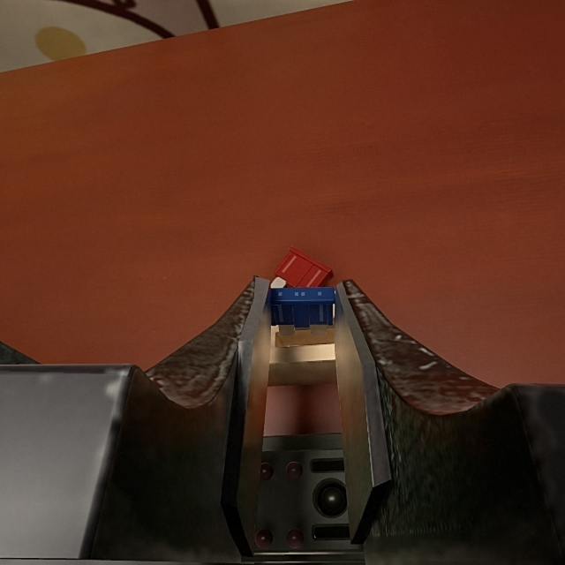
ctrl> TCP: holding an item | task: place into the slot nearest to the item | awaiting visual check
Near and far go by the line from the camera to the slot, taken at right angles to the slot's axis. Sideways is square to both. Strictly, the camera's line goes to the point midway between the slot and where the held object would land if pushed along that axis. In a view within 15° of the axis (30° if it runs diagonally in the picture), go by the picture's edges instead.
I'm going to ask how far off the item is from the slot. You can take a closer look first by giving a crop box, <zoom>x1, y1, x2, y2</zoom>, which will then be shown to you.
<zoom>230, 260, 360, 390</zoom>
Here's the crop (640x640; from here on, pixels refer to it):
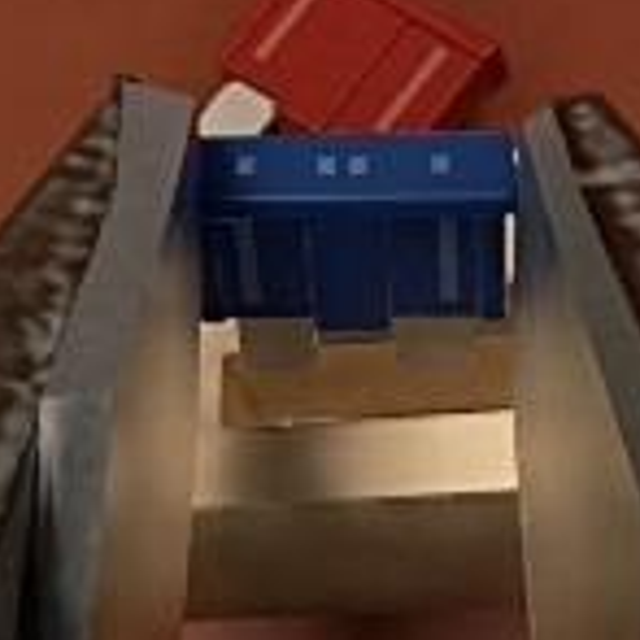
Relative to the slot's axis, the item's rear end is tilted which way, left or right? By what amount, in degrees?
right, 11°
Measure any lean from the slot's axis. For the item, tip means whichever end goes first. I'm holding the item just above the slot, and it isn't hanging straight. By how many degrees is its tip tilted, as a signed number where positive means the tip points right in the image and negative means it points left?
-11°
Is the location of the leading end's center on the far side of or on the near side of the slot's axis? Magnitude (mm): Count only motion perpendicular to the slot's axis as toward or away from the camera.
far side, 0.2 mm
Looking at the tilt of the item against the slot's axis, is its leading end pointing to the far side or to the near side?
near side
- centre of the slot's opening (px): [370, 381]
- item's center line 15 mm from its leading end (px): [346, 216]
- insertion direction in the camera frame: [0.21, 0.47, 0.86]
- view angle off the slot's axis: 25°
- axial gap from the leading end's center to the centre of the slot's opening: 2.3 mm
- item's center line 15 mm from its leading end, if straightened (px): [311, 264]
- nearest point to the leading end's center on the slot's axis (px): [364, 366]
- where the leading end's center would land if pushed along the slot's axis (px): [365, 381]
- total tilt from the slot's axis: 14°
